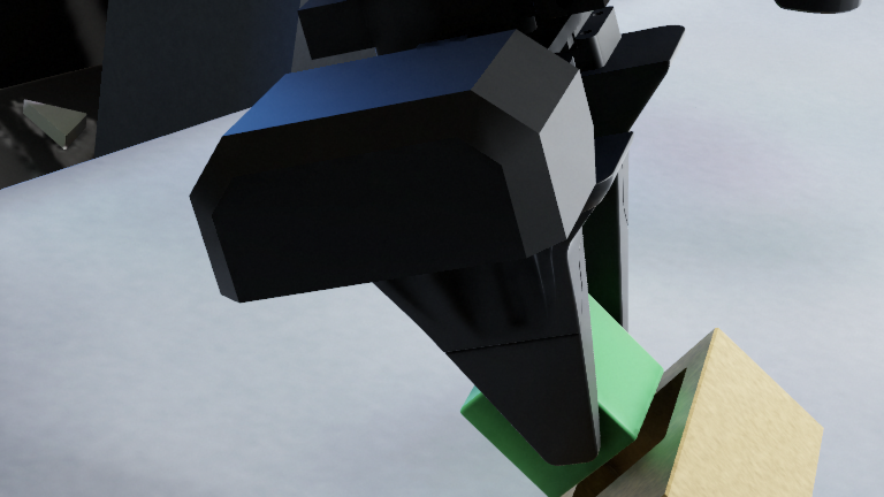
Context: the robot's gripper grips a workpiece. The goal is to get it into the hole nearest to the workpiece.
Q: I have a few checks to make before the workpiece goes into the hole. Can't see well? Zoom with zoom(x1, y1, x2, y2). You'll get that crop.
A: zoom(540, 287, 750, 497)
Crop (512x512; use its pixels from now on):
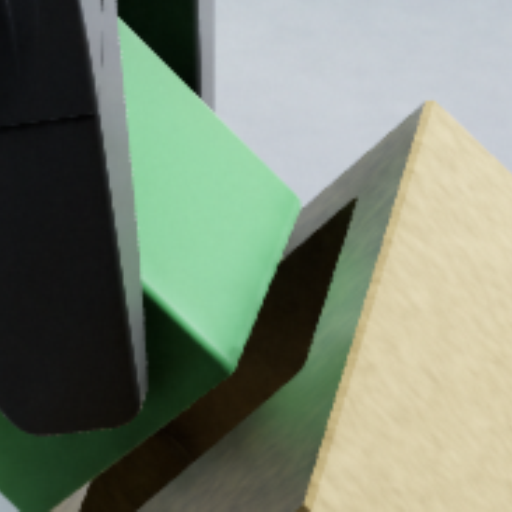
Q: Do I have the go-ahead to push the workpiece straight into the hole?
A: Not yet. Twist the workpiece 6° anticlockwise, as seen from its back end. Move the workpiece 2.5 mm nearer to the camera. Then push it straight in.
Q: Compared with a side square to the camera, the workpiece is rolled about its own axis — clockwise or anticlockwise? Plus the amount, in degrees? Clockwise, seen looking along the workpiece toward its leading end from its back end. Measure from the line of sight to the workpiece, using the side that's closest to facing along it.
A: clockwise, 33°
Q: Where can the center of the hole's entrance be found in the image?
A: (208, 384)
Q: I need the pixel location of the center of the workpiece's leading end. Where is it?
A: (180, 373)
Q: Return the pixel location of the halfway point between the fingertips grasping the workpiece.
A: (114, 329)
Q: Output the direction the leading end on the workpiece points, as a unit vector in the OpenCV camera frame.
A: [0.71, 0.69, 0.11]
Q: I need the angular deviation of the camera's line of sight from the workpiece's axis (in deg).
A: 77°
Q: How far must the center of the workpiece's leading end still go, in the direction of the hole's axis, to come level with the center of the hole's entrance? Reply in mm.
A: 1.9 mm
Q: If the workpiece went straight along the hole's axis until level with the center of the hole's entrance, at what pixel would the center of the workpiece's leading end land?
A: (196, 388)
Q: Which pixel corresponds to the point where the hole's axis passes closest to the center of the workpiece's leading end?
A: (192, 369)
